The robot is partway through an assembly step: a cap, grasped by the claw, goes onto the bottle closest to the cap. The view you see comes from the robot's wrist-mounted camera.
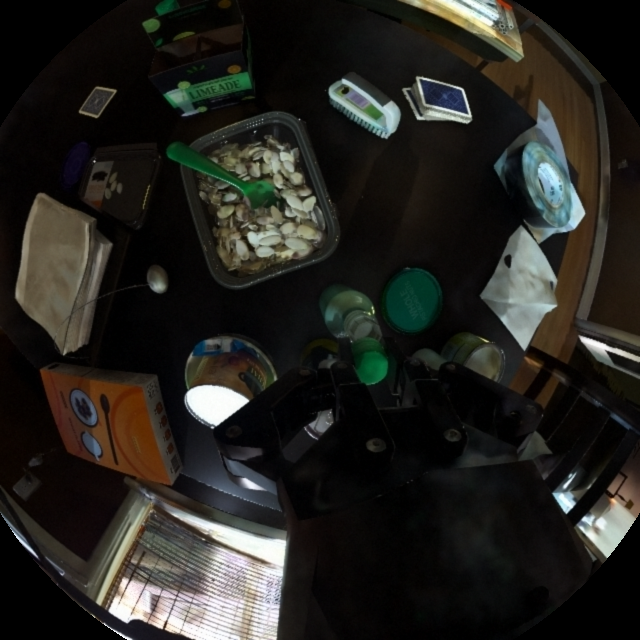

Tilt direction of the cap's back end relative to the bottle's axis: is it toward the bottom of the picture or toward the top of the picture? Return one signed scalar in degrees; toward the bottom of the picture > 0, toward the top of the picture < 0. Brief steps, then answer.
Leading end at (365, 354)
10 mm back along its center line: (367, 360)
If it were straight, that would be at (369, 359)
The difference has a component of 1.7 px toward the bottom of the picture
At about 1.47 px/mm, that's 1.7 / 1.47 = 1.2 mm
Its back end leans asin(1.2 / 10) = 7° that way, so its leading end points toward the top of the picture
So: 7

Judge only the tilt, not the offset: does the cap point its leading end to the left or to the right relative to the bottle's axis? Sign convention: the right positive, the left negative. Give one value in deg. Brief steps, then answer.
Leading end at (365, 354)
10 mm back along its center line: (367, 360)
If it were straight, that would be at (369, 359)
The difference has a component of 1.2 px to the left
At about 1.52 px/mm, that's 1.2 / 1.52 = 0.8 mm
Its back end leans asin(0.8 / 10) = 5° that way, so its leading end points to the right
So: 5

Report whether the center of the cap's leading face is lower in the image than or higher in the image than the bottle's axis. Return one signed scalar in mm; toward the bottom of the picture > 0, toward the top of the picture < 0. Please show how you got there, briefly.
Leading end at (365, 354), bottle at (368, 335)
Gap along the axis ≈ 4.7 mm
Pushed straight on, it lands at (364, 351)
Its miss has a component of 16.2 px toward the bottom of the picture
Scale that way ≈ 1.4 px/mm
Offset = 16.2 / 1.4 = 11.6 mm
So: 11.6
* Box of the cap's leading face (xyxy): [347, 337, 383, 369]
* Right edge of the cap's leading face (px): (383, 353)
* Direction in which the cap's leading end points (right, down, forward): [0.02, -0.32, 0.95]
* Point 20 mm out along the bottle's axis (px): (375, 344)
